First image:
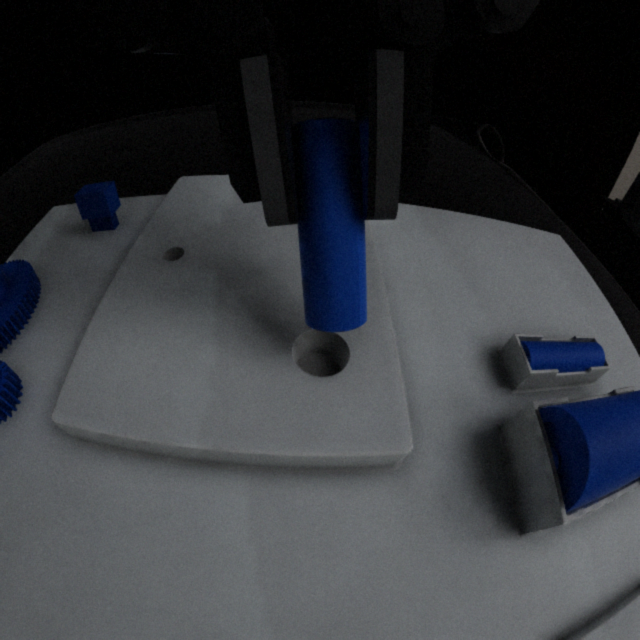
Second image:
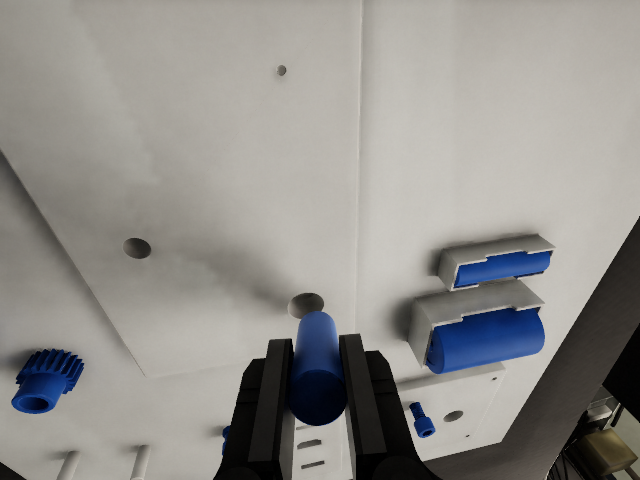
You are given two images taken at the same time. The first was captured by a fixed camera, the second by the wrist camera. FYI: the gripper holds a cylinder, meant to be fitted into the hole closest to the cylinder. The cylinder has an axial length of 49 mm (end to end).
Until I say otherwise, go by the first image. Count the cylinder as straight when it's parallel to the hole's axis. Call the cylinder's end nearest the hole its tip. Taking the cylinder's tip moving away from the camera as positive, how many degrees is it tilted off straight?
-28°

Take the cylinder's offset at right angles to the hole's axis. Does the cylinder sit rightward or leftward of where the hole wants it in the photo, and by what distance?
Rightward, 3 mm

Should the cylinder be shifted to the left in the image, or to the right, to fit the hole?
It should be shifted to the left.

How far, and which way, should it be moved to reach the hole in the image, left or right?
3 mm left

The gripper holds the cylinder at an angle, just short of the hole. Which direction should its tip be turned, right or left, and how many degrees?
Left, 12 degrees

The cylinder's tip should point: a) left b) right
a
